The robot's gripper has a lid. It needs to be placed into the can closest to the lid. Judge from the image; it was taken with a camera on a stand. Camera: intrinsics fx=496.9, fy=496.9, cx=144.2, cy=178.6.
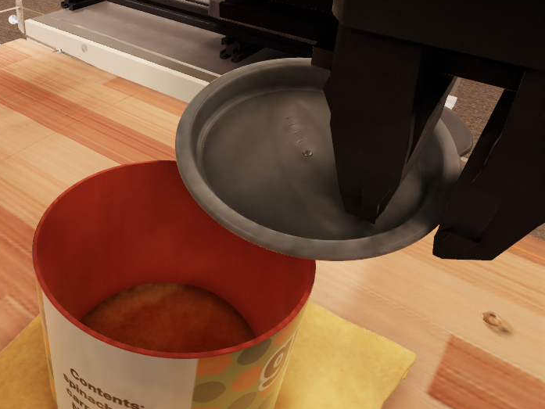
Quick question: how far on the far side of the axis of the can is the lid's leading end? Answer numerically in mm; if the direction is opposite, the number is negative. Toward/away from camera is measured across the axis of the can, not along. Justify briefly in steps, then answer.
Bottom at (306, 158), can at (173, 236)
Gap along the axis ≈ 8.9 mm
Pushed straight in, it lands at (299, 186)
Its miss has a component of 72.3 px away from the camera
Scale that way ≈ 2.51 px/mm
Offset = 72.3 / 2.51 = 28.8 mm
Final answer: 28.8

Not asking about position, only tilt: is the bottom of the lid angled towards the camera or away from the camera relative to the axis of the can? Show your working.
If it were straight, the lid would be seen about 59° from end-on
It's seen about 44° from end-on
Its top leans 59 - 44 = 15° towards the camera, so its bottom points away from the camera
Final answer: away

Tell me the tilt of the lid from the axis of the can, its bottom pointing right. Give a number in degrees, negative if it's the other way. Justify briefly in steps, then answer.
Bottom at (306, 158)
10 mm back along its center line: (313, 129)
If it were straight, that would be at (315, 123)
The difference has a component of 1.8 px left
At about 4.35 px/mm, that's 1.8 / 4.35 = 0.4 mm
Its top leans asin(0.4 / 10) = 2° that way, so its bottom points right
Final answer: 2
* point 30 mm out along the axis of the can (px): (182, 122)
